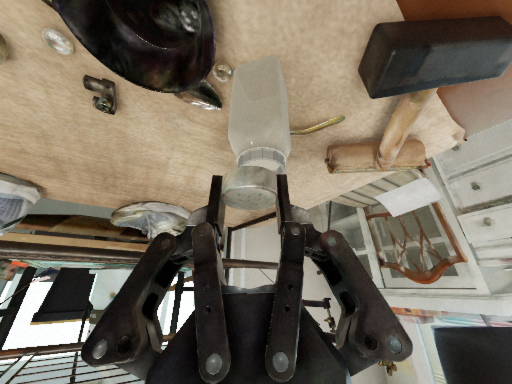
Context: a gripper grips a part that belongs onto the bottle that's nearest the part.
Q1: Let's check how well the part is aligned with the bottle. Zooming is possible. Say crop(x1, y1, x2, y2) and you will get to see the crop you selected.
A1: crop(180, 120, 310, 250)
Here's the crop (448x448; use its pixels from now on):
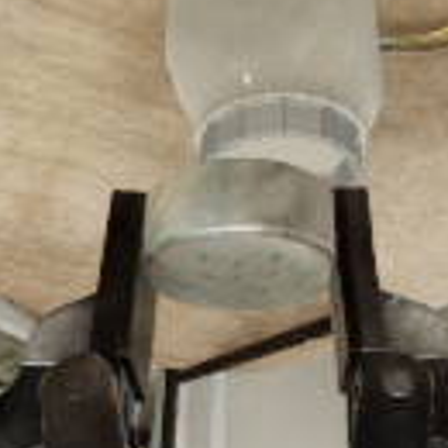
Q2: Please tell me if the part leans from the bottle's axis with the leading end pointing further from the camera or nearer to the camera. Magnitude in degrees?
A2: further, 2°
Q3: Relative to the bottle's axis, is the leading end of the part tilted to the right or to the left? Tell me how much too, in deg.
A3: left, 1°
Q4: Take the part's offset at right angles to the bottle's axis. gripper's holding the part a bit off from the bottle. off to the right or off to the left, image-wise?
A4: to the left
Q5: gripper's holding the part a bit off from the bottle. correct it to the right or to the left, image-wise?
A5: to the right
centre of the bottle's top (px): [280, 178]
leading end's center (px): [240, 209]
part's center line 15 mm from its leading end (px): [241, 273]
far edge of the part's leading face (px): [243, 254]
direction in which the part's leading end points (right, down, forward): [-0.02, -0.88, 0.47]
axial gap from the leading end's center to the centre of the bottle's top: 8 mm
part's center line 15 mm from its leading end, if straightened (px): [240, 274]
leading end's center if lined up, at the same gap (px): [281, 210]
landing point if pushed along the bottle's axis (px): [241, 177]
